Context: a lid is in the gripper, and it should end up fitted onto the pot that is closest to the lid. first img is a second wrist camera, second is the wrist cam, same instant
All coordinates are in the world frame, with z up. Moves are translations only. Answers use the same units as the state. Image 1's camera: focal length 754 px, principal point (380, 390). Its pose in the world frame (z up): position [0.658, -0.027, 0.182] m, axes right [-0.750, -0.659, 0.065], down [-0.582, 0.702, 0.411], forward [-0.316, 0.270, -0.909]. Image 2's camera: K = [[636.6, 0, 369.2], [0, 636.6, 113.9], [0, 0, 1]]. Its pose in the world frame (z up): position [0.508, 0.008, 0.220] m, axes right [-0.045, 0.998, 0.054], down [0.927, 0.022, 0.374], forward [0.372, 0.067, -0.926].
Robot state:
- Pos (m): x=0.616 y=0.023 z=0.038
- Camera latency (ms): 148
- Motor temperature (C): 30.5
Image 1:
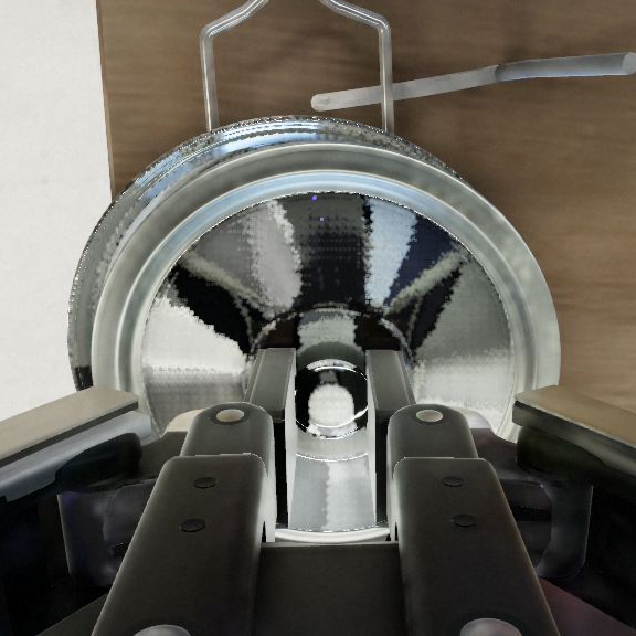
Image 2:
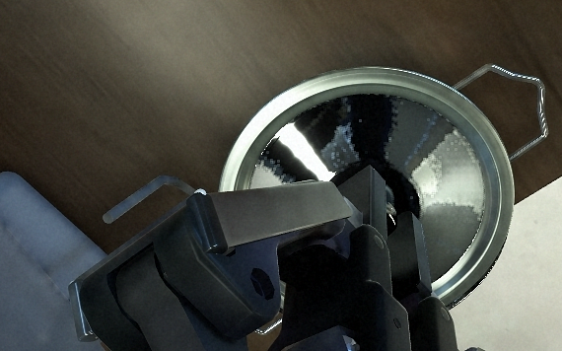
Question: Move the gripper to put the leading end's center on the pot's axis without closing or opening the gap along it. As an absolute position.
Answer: x=0.622 y=0.024 z=0.038

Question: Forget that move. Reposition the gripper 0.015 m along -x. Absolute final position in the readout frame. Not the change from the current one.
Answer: x=0.601 y=0.023 z=0.038
